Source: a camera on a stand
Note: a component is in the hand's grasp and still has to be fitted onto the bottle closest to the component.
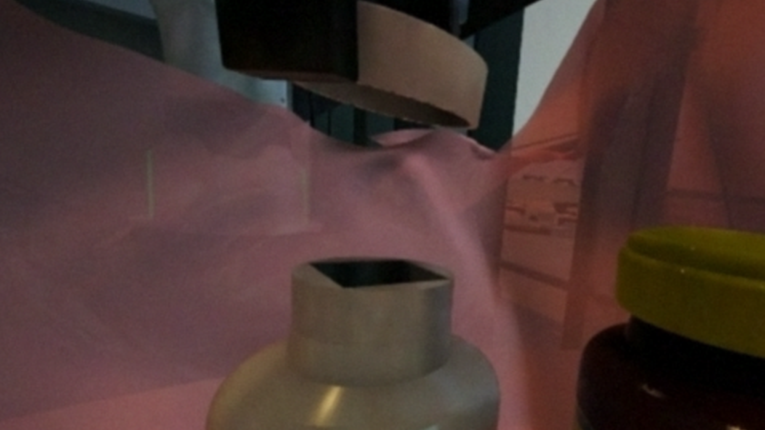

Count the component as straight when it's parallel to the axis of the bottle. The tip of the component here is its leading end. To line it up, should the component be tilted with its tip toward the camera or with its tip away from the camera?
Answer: Tilt it 4° with its tip toward the camera.

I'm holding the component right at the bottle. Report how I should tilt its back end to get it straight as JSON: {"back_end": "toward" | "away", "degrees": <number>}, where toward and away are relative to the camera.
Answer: {"back_end": "away", "degrees": 4}

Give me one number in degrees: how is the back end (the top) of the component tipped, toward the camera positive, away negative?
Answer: +4°

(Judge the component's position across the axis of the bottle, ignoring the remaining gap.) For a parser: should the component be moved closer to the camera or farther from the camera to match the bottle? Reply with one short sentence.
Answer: It should be moved closer to the camera.

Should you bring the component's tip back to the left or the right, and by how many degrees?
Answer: The right, 4°

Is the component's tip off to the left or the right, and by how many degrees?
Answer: The left, 4°
